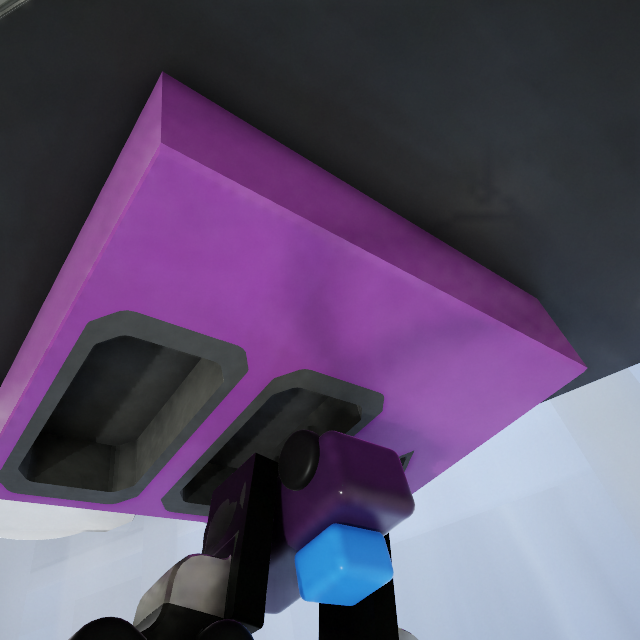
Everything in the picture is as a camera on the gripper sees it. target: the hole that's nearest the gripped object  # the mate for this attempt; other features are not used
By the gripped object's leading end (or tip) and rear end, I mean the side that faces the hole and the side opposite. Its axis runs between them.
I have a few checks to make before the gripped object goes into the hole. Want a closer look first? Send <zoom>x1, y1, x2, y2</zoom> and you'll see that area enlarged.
<zoom>120, 250, 510, 640</zoom>
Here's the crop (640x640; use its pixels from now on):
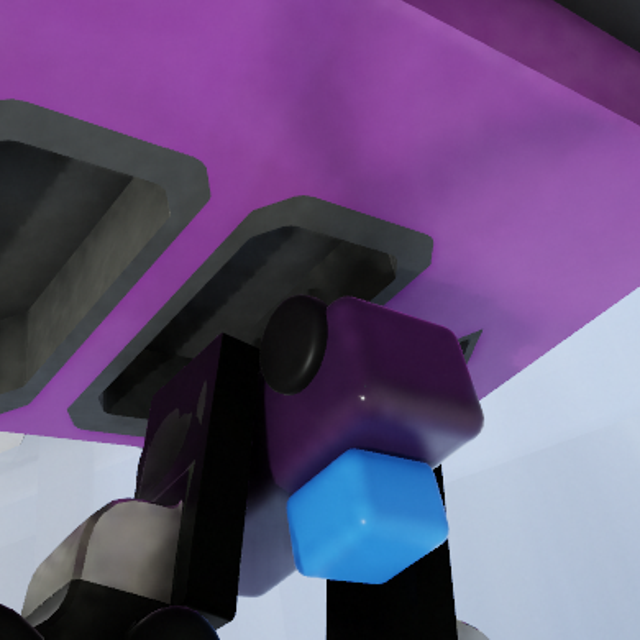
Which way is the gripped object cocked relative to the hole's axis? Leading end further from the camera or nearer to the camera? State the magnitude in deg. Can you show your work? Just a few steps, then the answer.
If it were straight, the gripped object would be seen about 63° from end-on
It's seen about 59° from end-on
Its rear end leans 63 - 59 = 4° nearer to the camera, so its leading end points further from the camera
=> further, 4°
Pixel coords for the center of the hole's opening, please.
(242, 339)
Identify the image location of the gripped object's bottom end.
(284, 384)
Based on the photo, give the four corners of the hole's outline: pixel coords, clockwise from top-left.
(269, 217), (415, 261), (223, 429), (84, 411)
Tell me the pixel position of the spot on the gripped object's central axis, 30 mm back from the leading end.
(316, 575)
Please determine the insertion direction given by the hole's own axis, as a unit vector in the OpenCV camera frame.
[-0.20, -0.70, 0.69]
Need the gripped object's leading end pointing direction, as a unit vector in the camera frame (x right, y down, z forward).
[-0.19, -0.65, 0.74]
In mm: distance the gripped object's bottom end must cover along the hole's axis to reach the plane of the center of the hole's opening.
9.5 mm
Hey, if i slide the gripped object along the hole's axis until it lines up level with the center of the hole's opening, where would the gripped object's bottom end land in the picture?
(275, 333)
